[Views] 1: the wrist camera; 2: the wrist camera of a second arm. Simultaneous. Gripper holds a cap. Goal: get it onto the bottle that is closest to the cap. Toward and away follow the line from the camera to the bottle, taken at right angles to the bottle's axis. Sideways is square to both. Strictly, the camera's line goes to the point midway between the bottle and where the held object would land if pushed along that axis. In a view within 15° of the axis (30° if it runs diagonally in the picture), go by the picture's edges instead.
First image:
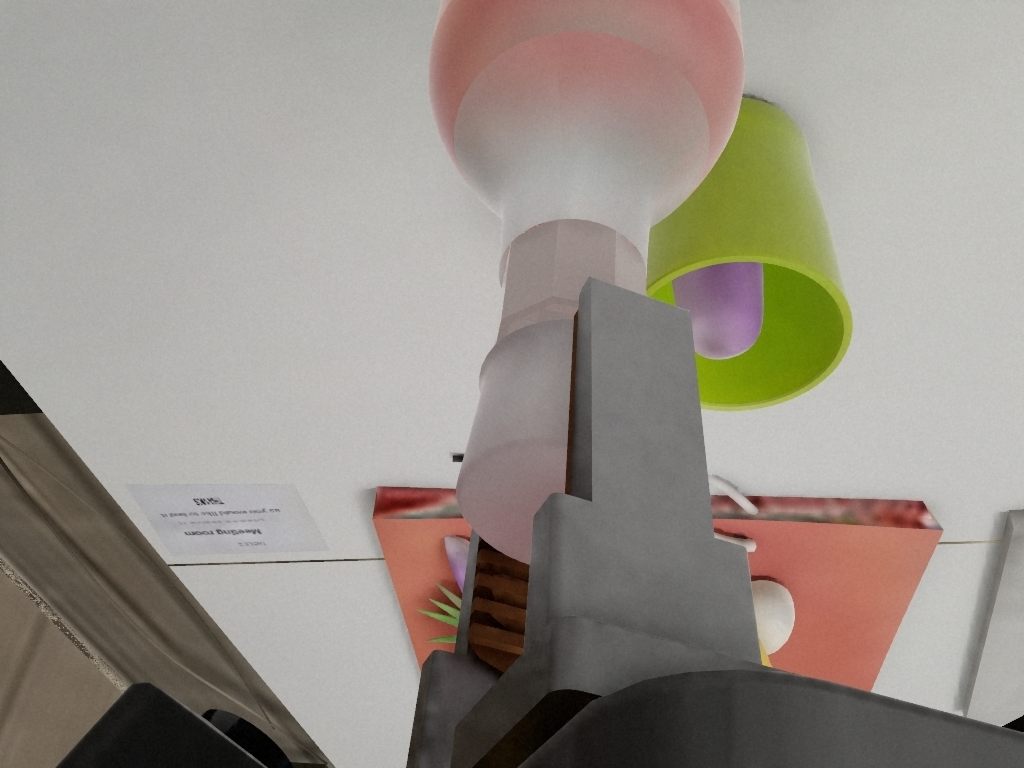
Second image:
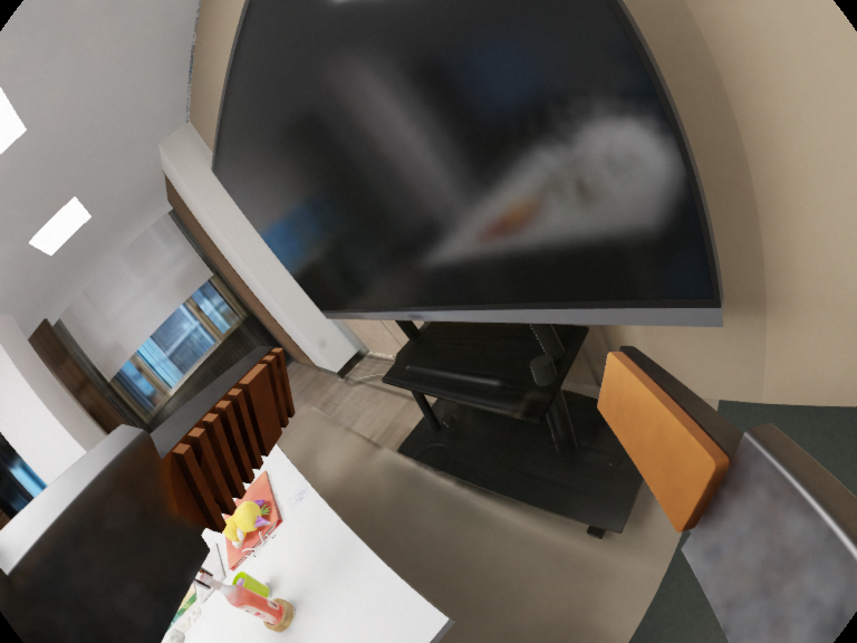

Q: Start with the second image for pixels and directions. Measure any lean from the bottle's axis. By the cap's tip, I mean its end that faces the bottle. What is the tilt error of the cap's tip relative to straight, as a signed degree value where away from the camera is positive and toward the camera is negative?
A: +5°
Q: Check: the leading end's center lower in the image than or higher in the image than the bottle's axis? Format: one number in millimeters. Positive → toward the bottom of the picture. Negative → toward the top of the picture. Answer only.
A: 1.8
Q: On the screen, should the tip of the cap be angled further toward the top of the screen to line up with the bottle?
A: Yes
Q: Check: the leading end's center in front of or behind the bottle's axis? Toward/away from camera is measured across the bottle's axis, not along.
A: behind
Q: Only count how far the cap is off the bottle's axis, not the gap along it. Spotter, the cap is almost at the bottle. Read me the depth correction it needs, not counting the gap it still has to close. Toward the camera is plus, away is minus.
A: +1.7 mm
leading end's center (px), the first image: [581, 396]
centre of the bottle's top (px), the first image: [567, 352]
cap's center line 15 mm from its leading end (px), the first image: [567, 473]
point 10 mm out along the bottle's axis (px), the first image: [564, 400]
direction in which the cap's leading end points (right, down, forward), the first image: [0.17, -0.71, 0.68]
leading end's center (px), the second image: [209, 582]
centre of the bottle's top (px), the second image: [213, 583]
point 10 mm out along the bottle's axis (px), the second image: [210, 581]
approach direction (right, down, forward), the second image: [0.55, 0.74, 0.40]
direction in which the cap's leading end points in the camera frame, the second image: [0.46, 0.79, 0.41]
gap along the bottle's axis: 9.0 mm
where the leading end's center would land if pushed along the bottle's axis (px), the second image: [212, 583]
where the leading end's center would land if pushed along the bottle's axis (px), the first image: [583, 353]
